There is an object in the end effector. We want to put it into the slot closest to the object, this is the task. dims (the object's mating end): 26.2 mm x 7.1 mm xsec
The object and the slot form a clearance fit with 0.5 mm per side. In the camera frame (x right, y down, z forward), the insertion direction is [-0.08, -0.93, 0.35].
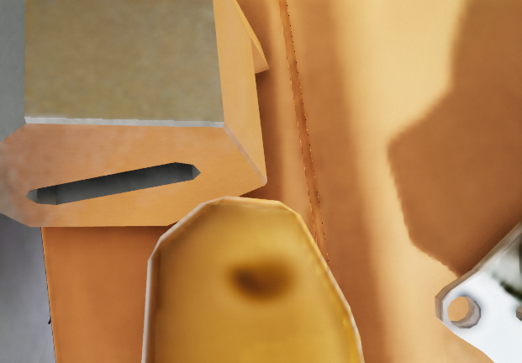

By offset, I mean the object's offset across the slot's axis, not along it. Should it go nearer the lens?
No
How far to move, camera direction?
10.9 mm away from the camera.
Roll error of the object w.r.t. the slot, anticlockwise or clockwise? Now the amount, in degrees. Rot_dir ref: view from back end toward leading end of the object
clockwise, 13.3°
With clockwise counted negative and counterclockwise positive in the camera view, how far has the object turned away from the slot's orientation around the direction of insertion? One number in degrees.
-13.3°
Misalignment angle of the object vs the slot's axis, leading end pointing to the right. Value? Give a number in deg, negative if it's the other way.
-1.3
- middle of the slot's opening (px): (111, 184)
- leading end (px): (232, 198)
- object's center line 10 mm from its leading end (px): (241, 272)
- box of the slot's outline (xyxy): [27, 162, 199, 204]
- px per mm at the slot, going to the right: 6.7
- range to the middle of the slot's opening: 10.6 cm
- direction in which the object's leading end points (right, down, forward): [-0.10, -0.93, 0.35]
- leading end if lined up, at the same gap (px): (112, 230)
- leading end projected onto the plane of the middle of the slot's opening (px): (227, 149)
